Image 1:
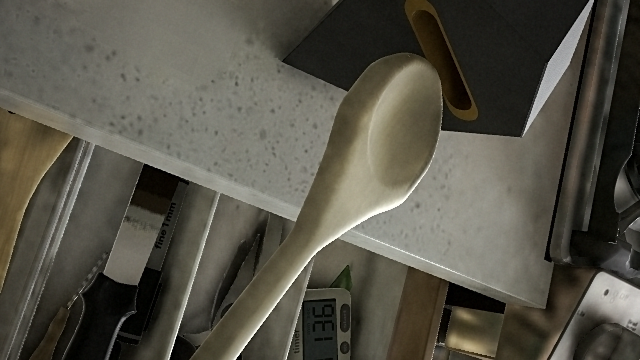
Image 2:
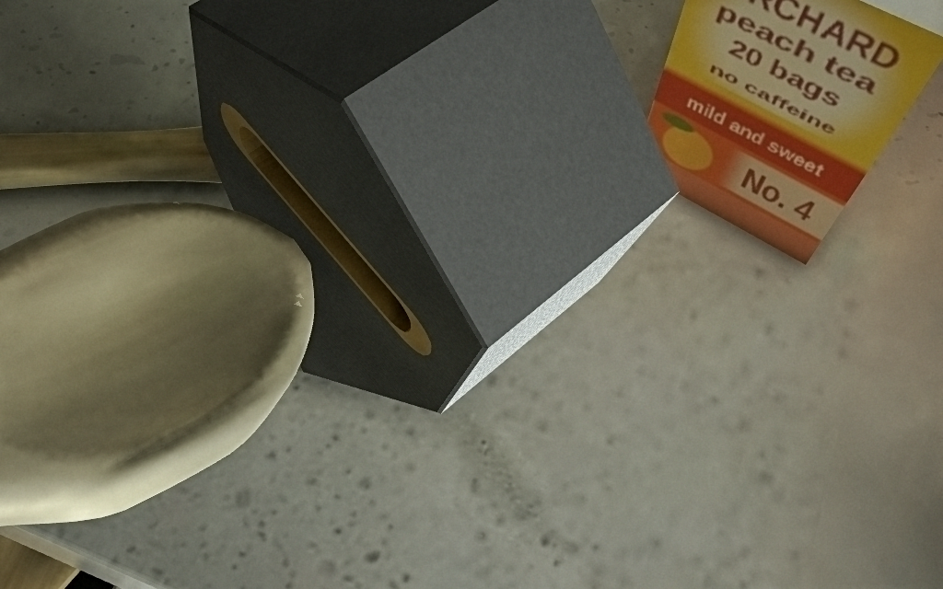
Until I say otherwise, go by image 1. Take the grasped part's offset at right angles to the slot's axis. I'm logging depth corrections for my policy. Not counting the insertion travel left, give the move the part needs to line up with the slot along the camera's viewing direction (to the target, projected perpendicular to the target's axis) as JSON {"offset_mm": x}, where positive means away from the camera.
{"offset_mm": -2.2}
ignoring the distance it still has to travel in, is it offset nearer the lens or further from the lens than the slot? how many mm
further from the lens, 2.2 mm
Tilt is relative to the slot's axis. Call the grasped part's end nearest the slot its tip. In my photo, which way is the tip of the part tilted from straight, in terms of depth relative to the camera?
Away from the camera
